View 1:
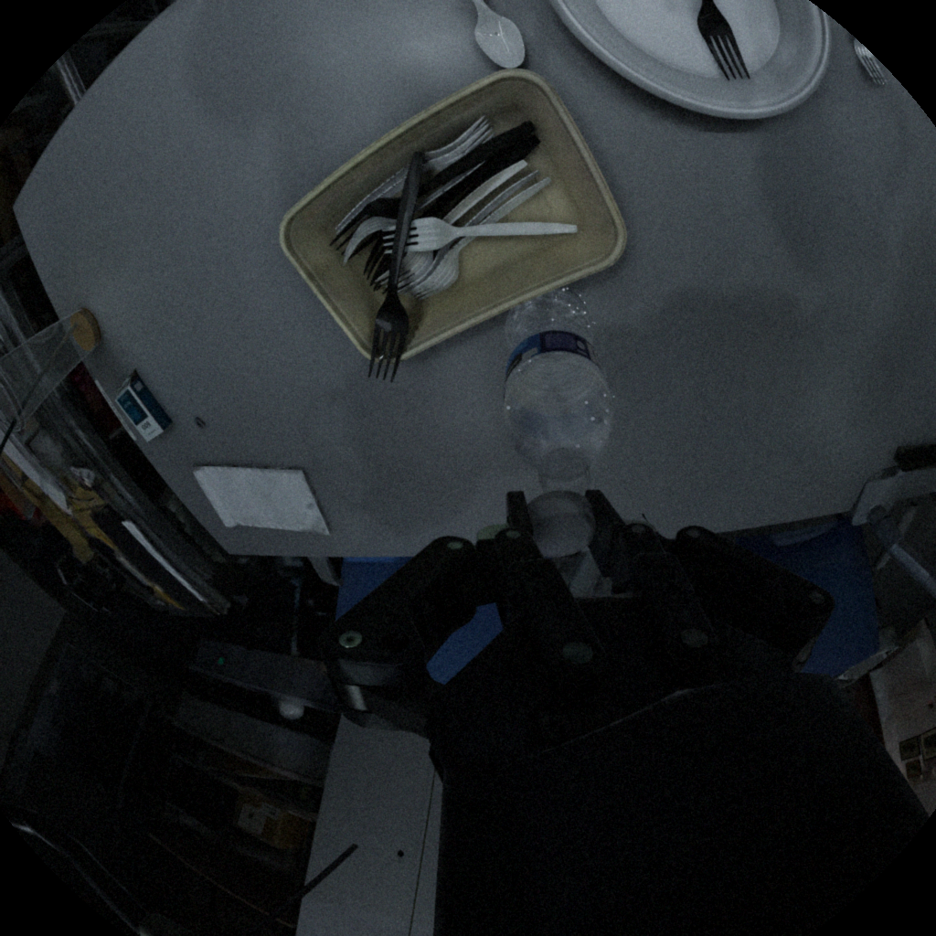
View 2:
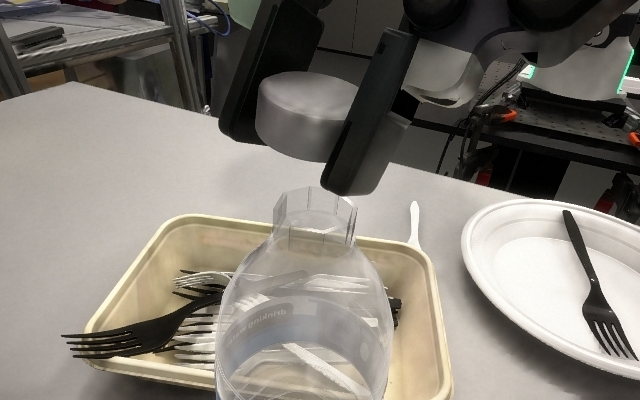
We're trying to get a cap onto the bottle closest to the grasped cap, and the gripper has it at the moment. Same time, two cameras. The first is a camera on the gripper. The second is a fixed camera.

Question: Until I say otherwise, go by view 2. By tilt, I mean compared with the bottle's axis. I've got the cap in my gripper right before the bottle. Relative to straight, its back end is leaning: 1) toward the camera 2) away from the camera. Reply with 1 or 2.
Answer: 1

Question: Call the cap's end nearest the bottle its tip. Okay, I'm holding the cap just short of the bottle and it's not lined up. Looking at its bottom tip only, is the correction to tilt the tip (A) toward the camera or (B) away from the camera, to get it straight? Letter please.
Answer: A

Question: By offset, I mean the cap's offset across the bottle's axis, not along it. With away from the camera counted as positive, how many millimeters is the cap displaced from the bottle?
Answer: 4 mm

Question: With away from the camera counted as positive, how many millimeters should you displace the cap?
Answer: -4 mm

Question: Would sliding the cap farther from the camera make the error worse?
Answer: Yes

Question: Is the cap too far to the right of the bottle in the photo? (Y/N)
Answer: N

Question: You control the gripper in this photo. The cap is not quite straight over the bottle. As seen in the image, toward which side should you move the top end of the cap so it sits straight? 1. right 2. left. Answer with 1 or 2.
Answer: 2
